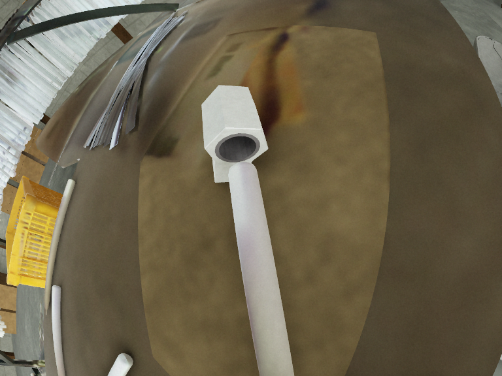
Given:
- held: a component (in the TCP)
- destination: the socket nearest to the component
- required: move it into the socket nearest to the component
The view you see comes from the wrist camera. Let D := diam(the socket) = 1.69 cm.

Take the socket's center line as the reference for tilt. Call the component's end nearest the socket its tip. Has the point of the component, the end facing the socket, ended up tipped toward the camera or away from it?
Away from it
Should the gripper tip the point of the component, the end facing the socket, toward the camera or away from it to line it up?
Toward the camera
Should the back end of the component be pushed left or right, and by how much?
Right, 2°
